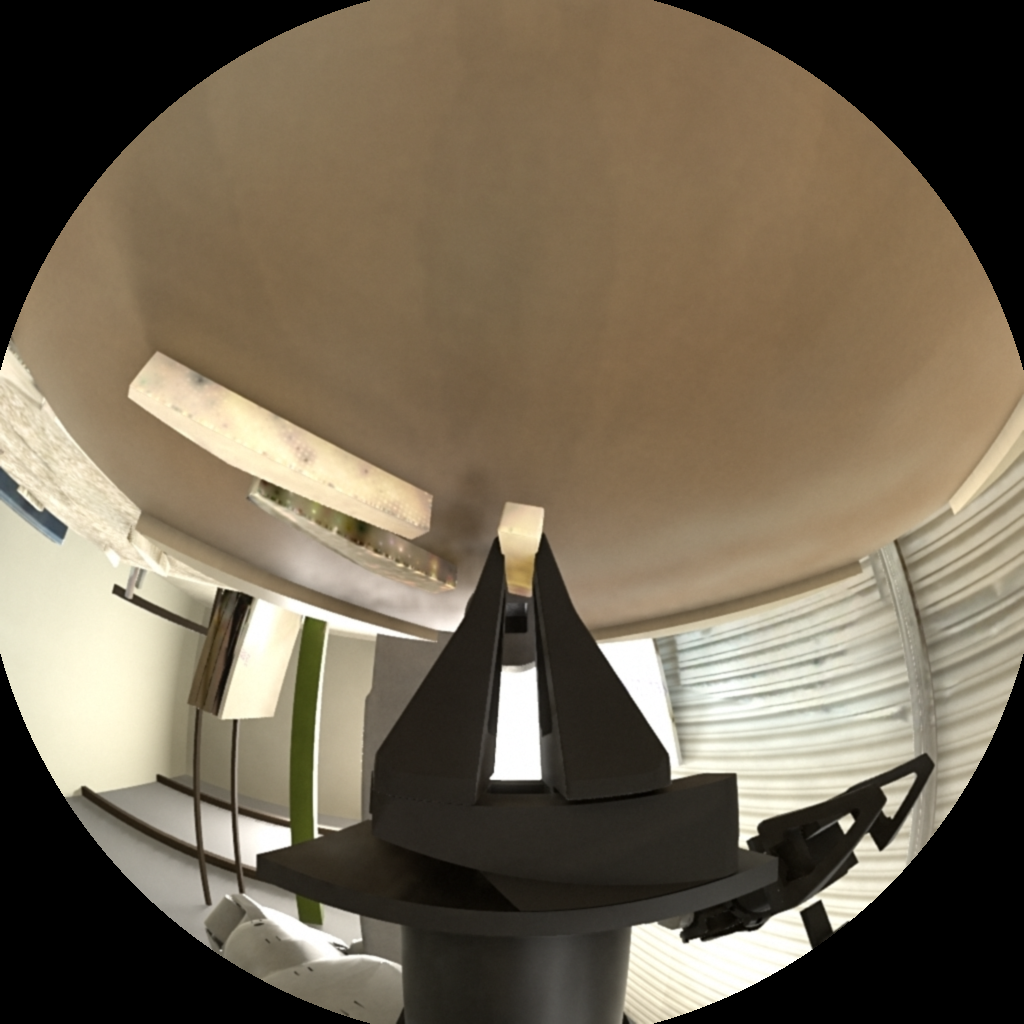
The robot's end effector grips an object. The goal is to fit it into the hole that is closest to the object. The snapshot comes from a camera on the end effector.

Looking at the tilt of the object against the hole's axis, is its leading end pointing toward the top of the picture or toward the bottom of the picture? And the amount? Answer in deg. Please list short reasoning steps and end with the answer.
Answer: Leading end at (522, 584)
30 mm back along its center line: (522, 547)
If it were straight, that would be at (523, 552)
The difference has a component of 5.0 px toward the top of the picture
At about 3.01 px/mm, that's 5.0 / 3.01 = 1.7 mm
Its back end leans asin(1.7 / 30) = 3° that way, so its leading end points toward the bottom of the picture
Answer: down, 3°
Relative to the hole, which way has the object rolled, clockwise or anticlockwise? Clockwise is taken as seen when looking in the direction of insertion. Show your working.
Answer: Across its leading end, its midline runs from (511, 582) to (533, 586)
Matched to the hole, that would run from (511, 584) to (534, 584)
So it's rolled about 12° clockwise
Answer: clockwise
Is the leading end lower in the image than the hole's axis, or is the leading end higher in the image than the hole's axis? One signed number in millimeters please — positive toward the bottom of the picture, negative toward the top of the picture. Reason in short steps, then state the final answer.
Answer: Leading end at (522, 584), hole at (512, 618)
Gap along the axis ≈ 21.1 mm
Pushed straight in, it lands at (522, 599)
Its miss has a component of 18.0 px toward the top of the picture
Scale that way ≈ 2.24 px/mm
Offset = 18.0 / 2.24 = 8.0 mm
Answer: -8.0
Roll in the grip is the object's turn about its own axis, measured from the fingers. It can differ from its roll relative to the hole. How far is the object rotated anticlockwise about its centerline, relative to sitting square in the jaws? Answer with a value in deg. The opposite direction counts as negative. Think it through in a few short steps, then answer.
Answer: Across its leading end, its midline runs from (511, 582) to (533, 586)
Square in the fingers, that would run from (511, 584) to (534, 584)
So it's rolled about 12° clockwise
Answer: -12
